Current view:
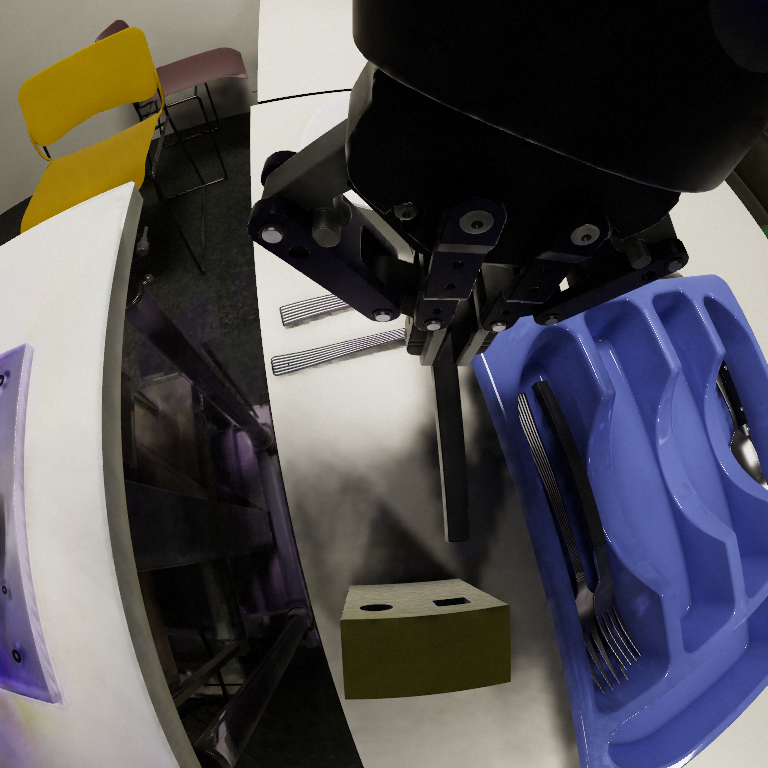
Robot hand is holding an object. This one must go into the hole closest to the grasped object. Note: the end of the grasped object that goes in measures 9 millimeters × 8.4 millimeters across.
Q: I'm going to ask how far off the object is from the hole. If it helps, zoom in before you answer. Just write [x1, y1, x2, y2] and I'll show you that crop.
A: [410, 470, 570, 630]
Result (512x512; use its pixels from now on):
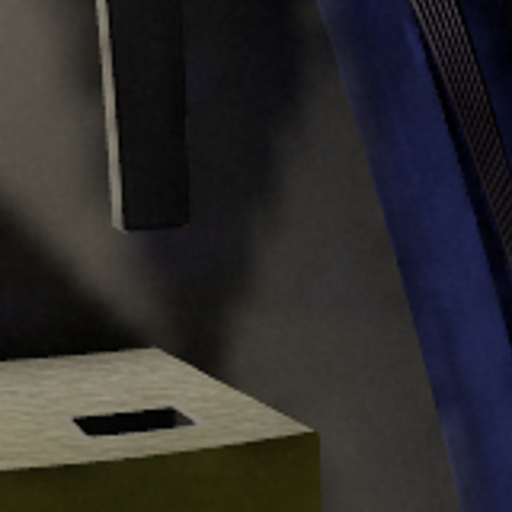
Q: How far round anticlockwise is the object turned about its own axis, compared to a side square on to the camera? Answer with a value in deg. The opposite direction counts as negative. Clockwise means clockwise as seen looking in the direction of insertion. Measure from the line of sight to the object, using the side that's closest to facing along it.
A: 11.2
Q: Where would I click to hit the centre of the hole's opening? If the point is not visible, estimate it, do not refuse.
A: x=132, y=421
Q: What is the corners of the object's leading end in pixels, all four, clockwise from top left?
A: x=112, y=228, x=176, y=223, x=191, y=226, x=123, y=232
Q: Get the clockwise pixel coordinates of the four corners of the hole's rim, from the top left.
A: x=70, y=417, x=172, y=406, x=199, y=425, x=88, y=438
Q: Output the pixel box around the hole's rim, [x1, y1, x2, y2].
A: [70, 406, 199, 438]
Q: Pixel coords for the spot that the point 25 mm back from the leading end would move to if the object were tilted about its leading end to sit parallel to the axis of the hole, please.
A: x=138, y=34
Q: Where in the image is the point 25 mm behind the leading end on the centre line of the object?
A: x=139, y=34
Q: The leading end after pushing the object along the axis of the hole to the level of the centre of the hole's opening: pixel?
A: x=160, y=424
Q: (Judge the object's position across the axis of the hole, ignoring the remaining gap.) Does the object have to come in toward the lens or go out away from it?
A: out
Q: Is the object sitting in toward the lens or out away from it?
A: in
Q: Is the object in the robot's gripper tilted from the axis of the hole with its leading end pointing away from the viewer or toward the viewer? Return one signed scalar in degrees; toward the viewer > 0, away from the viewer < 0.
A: -1.0
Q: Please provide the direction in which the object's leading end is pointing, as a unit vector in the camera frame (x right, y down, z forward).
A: [0.04, 0.94, -0.34]
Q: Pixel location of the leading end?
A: x=151, y=228
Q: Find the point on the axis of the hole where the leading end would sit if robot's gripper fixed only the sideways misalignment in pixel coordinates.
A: x=123, y=228
